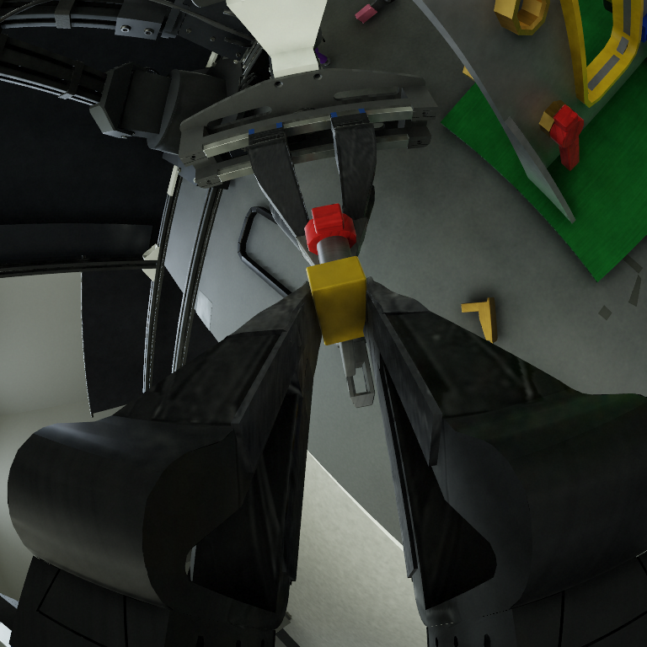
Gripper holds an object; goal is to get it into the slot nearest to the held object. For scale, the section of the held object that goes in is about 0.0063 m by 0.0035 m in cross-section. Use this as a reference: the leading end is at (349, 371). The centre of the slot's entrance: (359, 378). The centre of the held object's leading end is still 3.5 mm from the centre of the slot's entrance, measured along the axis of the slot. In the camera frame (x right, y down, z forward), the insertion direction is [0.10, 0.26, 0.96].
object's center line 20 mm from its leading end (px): (345, 340)
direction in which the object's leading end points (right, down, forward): [0.13, 0.57, 0.81]
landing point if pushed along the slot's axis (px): (350, 372)
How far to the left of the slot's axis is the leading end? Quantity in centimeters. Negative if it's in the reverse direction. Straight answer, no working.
0.32
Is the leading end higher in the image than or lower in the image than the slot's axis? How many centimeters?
0.22 cm higher
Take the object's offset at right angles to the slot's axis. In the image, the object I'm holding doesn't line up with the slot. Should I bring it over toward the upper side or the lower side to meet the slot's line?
lower
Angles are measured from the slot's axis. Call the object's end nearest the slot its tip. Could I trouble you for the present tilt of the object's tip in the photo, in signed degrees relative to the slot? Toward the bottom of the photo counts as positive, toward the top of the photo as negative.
+20°
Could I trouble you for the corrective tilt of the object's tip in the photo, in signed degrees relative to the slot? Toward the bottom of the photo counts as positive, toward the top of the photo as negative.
-20°
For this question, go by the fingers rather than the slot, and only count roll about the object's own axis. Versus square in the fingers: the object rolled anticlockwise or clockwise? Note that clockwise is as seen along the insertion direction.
anticlockwise
